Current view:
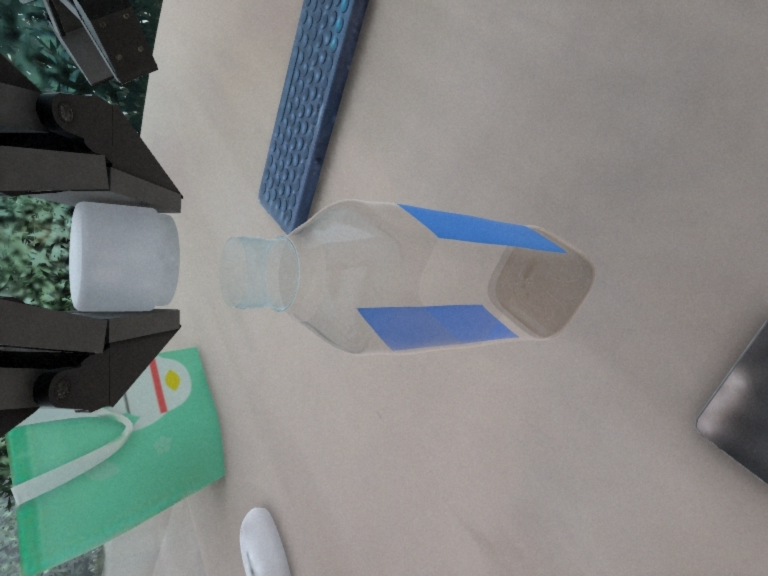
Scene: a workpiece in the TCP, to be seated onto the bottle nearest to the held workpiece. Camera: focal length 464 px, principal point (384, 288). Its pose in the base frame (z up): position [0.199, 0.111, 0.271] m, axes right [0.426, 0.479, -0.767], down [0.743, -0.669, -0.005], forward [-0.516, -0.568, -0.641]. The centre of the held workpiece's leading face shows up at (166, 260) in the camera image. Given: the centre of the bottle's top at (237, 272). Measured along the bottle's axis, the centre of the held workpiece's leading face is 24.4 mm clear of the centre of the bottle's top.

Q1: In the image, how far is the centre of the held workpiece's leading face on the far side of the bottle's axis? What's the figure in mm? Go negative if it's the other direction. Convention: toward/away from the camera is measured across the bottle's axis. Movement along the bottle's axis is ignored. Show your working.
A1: Leading end at (166, 260), bottle at (237, 272)
Gap along the axis ≈ 24.4 mm
Pushed straight on, it lands at (240, 263)
Its miss has a component of 2.3 px nearer to the camera
Scale that way ≈ 1.13 px/mm
Offset = 2.3 / 1.13 = 2.0 mm
Final answer: -2.0

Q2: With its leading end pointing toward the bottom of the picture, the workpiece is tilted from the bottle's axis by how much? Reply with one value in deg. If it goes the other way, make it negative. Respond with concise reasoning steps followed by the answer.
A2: Leading end at (166, 260)
20 mm back along its center line: (93, 256)
If it were straight, that would be at (93, 257)
The difference has a component of 0.4 px toward the top of the picture
At about 3.43 px/mm, that's 0.4 / 3.43 = 0.1 mm
Its tail end leans asin(0.1 / 20) = 0° that way
Final answer: 0

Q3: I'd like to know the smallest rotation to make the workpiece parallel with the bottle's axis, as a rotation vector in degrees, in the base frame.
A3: [0, 0, 0]

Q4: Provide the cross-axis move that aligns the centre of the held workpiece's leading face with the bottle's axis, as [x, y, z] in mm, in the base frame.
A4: [0.9, -3.8, 0.0]

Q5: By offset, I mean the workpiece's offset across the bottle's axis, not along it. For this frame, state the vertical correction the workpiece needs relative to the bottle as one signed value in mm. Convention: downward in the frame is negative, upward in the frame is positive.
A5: -3.3 mm

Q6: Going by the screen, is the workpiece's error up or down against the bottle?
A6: The error is up on the screen.

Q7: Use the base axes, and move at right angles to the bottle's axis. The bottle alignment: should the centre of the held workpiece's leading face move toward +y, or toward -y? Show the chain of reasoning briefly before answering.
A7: Move toward the bottom of the picture ≈ 3.3 mm, along [0.71, -0.70, 0.00]
Move further from the camera ≈ 2.0 mm, along [-0.70, -0.71, 0.00]
y: 3.3 × -0.7 + 2.0 × -0.71 = -3.7 mm
Final answer: -y

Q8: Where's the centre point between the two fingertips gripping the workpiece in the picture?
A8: (139, 261)

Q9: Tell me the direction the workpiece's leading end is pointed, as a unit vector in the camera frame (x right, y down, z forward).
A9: [0.77, 0.01, 0.64]

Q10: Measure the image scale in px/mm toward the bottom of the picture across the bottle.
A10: 2.8

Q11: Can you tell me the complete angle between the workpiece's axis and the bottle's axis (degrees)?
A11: 0
